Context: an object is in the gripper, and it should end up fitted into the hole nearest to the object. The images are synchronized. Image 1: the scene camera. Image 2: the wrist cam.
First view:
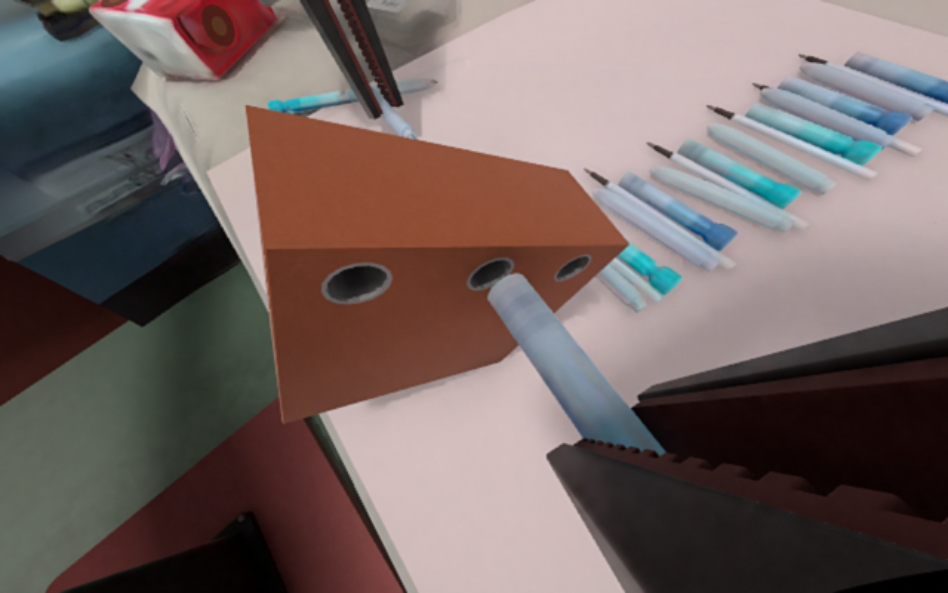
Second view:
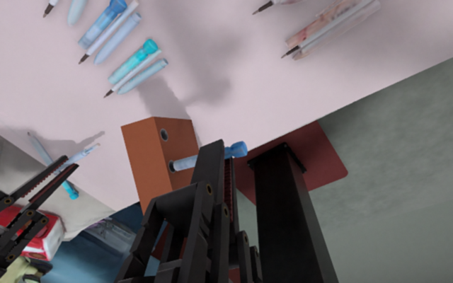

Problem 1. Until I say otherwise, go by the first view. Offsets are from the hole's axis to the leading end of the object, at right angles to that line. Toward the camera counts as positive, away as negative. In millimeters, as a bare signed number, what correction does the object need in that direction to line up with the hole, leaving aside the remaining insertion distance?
-2
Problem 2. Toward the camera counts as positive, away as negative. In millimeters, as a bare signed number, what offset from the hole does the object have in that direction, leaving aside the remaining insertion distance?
2
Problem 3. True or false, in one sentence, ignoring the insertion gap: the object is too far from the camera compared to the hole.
False, it is not too far from the camera.
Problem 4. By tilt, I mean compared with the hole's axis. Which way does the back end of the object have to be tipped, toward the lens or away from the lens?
Away from the lens
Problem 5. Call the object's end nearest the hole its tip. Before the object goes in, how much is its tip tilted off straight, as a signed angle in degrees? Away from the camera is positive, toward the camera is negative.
+4°
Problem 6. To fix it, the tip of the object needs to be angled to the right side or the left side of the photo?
It needs to be angled to the right side.
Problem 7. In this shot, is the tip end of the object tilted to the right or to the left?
It's tilted to the left.
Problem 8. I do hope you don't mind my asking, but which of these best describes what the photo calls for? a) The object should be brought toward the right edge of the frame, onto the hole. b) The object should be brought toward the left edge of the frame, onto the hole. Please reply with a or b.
b
